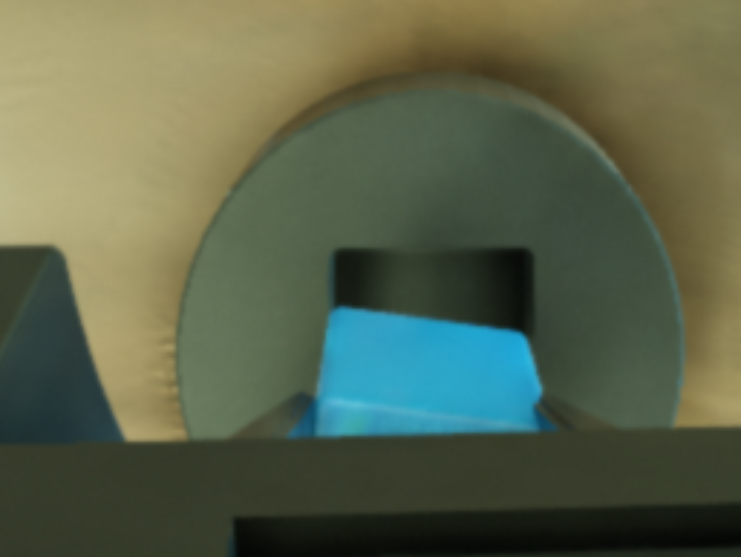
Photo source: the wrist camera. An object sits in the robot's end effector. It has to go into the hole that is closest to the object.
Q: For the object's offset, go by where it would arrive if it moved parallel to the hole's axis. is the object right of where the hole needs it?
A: no

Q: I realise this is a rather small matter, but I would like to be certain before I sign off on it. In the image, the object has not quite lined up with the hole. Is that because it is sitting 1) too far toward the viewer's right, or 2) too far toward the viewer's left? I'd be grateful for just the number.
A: 2

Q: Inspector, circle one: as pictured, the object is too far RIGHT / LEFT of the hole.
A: Left

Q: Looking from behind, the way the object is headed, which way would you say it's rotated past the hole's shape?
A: Clockwise.

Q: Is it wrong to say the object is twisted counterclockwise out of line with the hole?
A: Yes

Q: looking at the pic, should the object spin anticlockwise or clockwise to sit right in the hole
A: anticlockwise

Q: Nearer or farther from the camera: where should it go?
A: nearer
